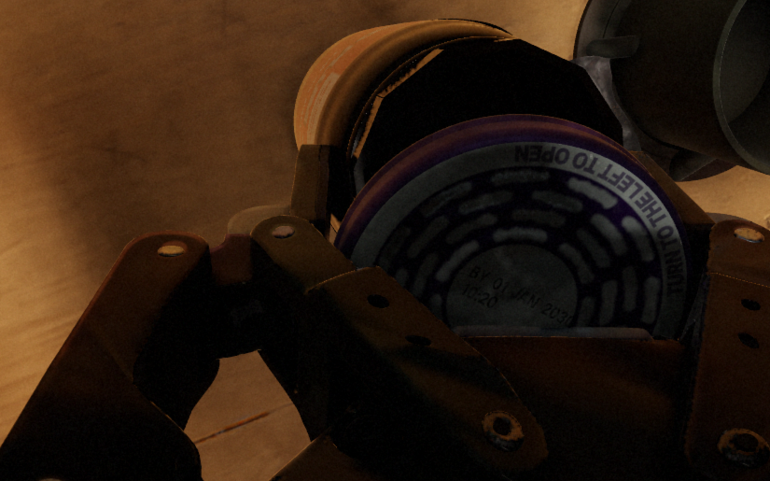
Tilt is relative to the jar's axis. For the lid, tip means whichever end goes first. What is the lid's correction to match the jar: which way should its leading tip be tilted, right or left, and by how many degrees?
Left, 6.9 degrees

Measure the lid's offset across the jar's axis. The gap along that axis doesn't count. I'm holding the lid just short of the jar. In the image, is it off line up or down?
down

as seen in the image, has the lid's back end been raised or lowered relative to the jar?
it's been lowered.

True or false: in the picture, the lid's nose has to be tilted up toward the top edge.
False

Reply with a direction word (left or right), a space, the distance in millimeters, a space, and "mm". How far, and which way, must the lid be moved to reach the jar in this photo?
right 3.8 mm
